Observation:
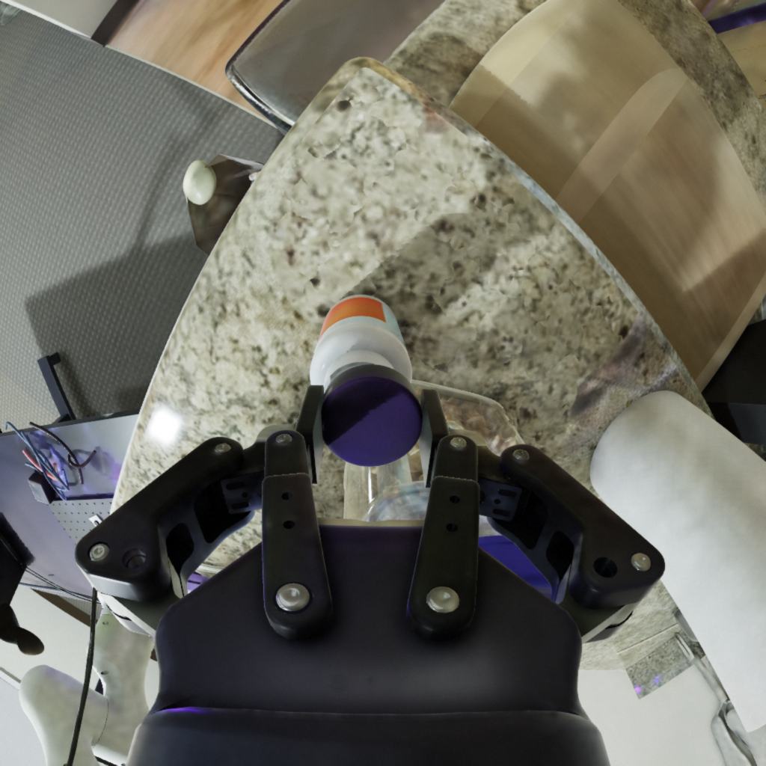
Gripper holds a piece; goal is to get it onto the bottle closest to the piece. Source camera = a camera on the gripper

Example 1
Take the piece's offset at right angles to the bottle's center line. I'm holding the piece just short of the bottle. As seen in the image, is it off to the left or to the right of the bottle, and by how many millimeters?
To the right, 3.7 mm
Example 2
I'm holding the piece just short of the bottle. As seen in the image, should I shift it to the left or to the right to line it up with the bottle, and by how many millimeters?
To the left, 3.7 mm
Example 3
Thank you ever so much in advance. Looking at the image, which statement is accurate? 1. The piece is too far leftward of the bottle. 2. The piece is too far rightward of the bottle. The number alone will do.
2
